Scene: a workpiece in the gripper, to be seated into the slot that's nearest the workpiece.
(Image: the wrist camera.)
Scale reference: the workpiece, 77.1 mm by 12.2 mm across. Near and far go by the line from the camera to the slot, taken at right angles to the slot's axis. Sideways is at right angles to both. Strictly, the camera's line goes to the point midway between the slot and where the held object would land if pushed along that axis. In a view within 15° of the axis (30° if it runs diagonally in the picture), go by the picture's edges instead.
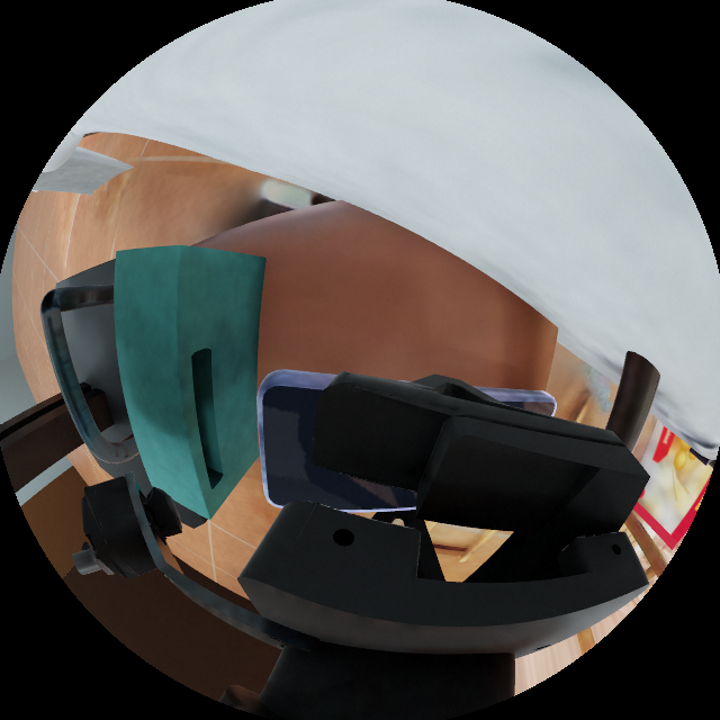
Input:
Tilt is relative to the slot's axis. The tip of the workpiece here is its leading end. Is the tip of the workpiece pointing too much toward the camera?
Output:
Yes
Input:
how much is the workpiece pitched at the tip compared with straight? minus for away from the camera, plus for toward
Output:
+11°
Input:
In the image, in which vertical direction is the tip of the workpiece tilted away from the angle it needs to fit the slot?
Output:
Down
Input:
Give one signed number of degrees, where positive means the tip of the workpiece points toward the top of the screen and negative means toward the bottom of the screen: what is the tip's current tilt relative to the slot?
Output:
-11
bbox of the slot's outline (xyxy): [191, 345, 223, 490]
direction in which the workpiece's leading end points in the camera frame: [-0.98, -0.10, -0.17]
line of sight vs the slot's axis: 56 degrees
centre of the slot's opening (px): [207, 427]
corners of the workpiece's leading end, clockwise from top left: [261, 376], [267, 486], [264, 502], [255, 388]
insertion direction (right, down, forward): [-0.98, -0.20, 0.08]
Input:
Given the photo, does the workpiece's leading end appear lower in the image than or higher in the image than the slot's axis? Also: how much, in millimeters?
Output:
lower, 0.2 mm
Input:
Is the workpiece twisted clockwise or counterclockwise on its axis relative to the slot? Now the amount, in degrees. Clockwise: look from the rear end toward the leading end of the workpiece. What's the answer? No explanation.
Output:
counterclockwise, 2 degrees
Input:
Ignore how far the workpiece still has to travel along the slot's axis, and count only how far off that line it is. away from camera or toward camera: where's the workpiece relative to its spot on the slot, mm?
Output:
away from camera, 3.0 mm
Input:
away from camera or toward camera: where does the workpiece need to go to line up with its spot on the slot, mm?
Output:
toward camera, 3.0 mm
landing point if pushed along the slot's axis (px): [210, 429]
